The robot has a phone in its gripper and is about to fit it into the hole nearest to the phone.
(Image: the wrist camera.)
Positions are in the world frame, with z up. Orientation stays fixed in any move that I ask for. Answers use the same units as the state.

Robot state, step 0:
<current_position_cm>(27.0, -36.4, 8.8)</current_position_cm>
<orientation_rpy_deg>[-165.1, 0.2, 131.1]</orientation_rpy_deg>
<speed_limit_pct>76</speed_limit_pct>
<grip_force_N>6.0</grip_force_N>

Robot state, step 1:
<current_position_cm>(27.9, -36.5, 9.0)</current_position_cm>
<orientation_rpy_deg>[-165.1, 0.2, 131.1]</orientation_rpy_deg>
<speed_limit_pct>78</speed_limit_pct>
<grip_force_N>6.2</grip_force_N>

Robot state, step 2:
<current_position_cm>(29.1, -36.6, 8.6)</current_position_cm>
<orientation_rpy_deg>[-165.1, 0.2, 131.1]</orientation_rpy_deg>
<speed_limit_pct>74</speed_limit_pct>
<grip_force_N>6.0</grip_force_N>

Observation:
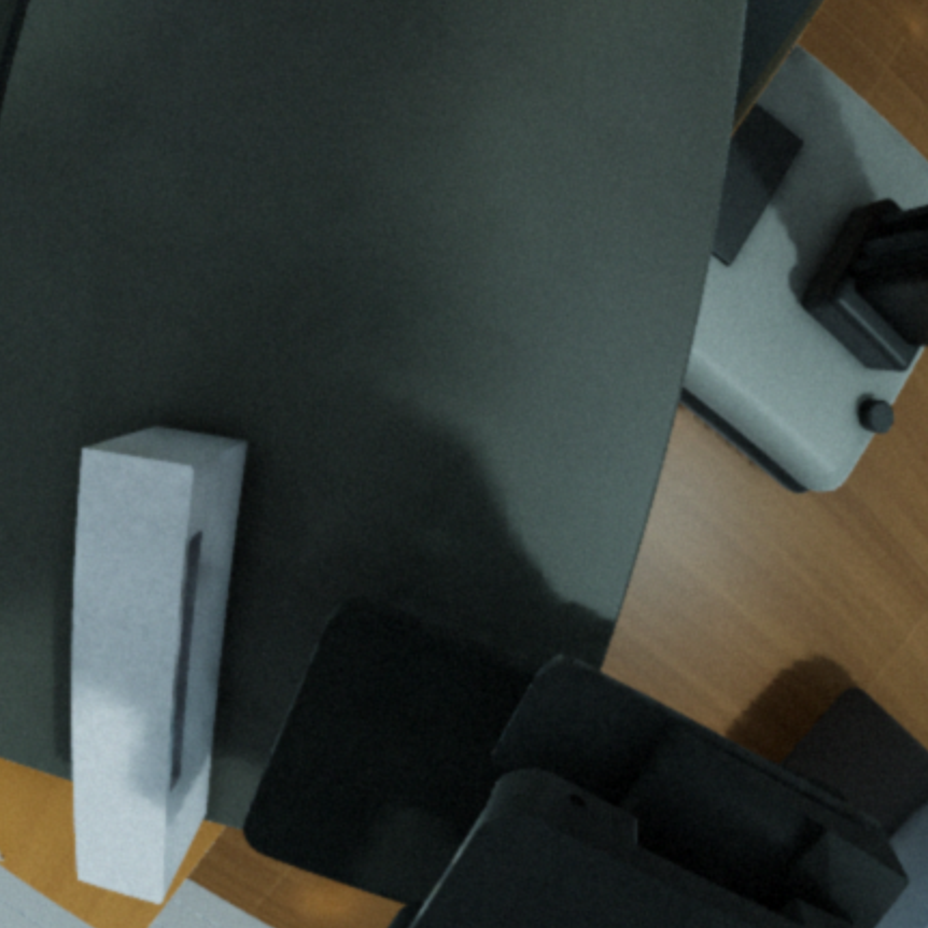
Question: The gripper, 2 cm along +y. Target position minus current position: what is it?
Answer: (0.0, 2.0, 0.0)
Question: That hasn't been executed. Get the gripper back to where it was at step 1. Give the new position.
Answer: (27.9, -36.5, 9.0)
